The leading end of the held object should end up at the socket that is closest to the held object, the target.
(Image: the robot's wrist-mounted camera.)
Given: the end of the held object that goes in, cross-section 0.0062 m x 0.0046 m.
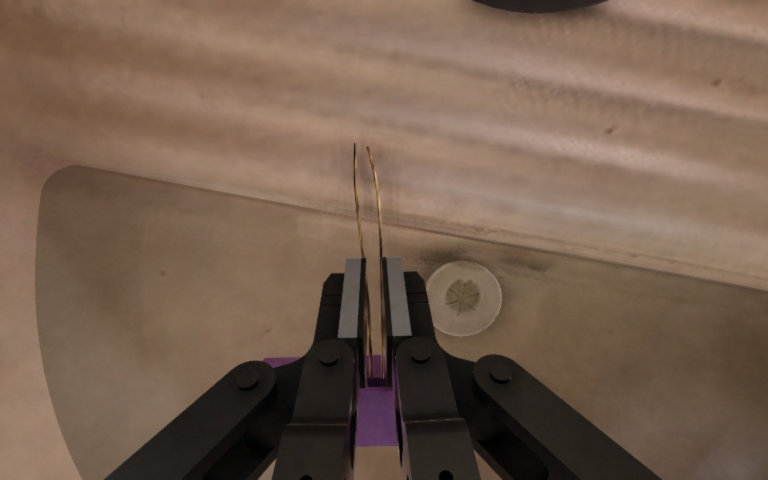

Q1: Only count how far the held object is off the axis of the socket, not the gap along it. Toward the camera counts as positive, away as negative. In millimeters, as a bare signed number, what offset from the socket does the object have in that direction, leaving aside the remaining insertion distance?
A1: -3
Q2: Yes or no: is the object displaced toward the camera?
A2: No
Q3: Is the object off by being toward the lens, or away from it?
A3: Away from the lens, 3 mm.
